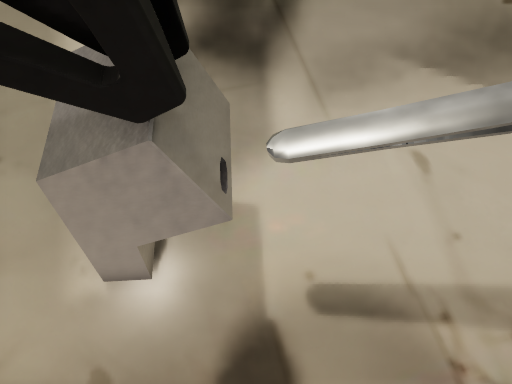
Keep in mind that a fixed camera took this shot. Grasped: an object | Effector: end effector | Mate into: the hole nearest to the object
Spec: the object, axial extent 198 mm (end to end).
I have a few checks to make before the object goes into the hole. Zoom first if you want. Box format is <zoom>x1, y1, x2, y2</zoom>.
<zoom>170, 0, 440, 270</zoom>
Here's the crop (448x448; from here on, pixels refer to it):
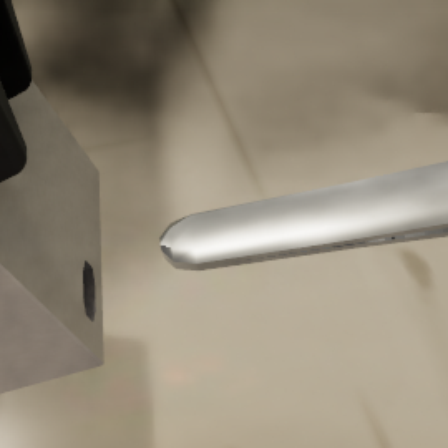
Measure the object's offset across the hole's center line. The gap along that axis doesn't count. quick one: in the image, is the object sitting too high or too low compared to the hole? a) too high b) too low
a
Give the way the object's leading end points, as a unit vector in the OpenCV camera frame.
[-0.98, 0.16, 0.15]
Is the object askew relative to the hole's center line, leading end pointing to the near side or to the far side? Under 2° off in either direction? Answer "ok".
near side
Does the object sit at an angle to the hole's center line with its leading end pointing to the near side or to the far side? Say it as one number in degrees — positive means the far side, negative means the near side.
-9
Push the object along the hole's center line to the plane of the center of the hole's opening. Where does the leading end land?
(82, 273)
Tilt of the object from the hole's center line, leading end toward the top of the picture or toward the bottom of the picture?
up
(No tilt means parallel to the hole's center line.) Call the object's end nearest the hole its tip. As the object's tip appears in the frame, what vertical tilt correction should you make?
Tip tilted down
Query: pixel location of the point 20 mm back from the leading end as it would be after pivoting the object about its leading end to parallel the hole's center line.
(269, 212)
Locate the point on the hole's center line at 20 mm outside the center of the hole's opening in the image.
(189, 259)
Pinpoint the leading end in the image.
(162, 247)
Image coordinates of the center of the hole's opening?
(89, 290)
